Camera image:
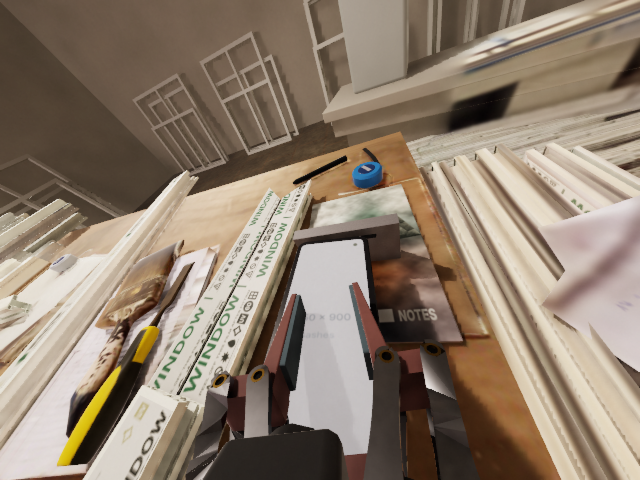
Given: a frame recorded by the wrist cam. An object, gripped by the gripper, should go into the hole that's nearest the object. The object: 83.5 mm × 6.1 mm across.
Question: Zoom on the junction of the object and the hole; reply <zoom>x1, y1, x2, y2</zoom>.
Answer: <zoom>210, 180, 480, 450</zoom>
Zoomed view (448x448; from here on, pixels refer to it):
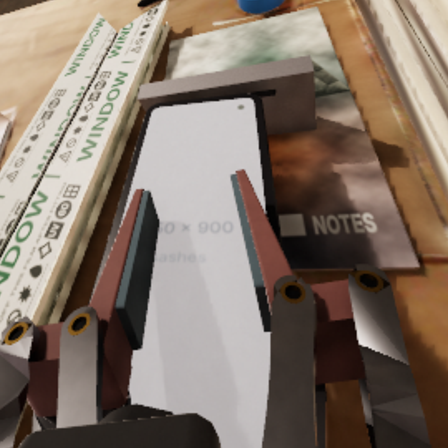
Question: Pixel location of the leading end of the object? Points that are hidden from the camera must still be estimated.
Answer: (202, 100)
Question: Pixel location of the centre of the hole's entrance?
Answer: (218, 100)
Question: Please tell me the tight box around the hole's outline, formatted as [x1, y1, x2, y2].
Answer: [165, 88, 276, 110]
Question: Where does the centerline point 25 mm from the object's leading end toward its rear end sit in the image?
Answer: (200, 124)
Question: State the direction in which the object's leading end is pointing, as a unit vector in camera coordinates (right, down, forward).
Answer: [0.11, -0.63, 0.77]
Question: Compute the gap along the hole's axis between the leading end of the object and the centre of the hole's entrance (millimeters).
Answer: 5.7
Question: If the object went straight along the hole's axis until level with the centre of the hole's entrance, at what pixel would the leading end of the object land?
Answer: (203, 94)
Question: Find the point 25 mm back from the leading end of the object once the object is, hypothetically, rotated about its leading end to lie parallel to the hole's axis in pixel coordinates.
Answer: (200, 128)
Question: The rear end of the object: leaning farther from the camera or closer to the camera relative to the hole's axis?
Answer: closer
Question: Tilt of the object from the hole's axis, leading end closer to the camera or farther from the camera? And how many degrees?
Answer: 10 degrees farther
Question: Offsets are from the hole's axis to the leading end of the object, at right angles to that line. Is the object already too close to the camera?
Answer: Yes
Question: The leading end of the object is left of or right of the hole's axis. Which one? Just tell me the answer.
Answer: left
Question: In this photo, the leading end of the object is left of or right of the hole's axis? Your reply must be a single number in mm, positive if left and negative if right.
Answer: +11.7
